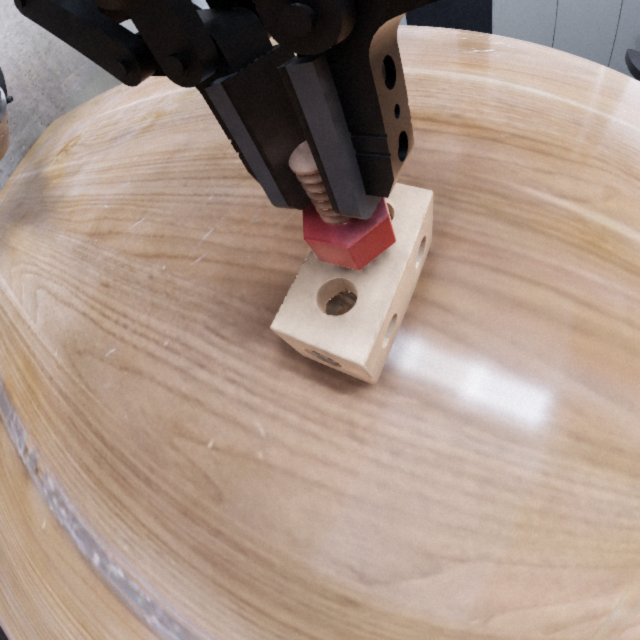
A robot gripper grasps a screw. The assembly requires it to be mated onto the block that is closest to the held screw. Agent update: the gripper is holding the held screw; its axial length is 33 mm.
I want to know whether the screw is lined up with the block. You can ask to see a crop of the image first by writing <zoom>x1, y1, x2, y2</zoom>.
<zoom>230, 90, 560, 420</zoom>
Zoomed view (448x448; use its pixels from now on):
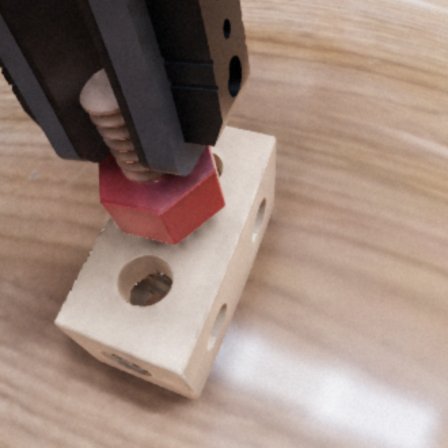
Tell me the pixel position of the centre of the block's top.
(173, 220)
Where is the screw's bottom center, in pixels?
(169, 195)
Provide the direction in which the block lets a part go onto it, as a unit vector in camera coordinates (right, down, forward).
[0.26, 0.36, 0.90]
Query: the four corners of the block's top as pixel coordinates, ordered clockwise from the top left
(164, 113), (277, 135), (181, 376), (51, 323)
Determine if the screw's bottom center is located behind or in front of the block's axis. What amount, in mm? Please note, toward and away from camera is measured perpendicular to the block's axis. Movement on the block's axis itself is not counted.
4.4 mm behind
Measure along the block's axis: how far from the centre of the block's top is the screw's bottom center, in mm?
2.9 mm
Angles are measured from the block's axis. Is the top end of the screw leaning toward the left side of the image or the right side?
Left side
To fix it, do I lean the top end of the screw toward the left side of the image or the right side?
Right side
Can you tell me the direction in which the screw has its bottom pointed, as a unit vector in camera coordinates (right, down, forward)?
[0.36, 0.36, 0.86]
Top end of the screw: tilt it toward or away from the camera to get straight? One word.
toward
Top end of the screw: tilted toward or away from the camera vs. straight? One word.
away
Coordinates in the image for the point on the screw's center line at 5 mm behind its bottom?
(162, 182)
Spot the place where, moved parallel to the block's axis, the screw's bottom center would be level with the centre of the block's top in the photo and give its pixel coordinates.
(171, 203)
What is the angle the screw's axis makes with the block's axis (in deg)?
5.8
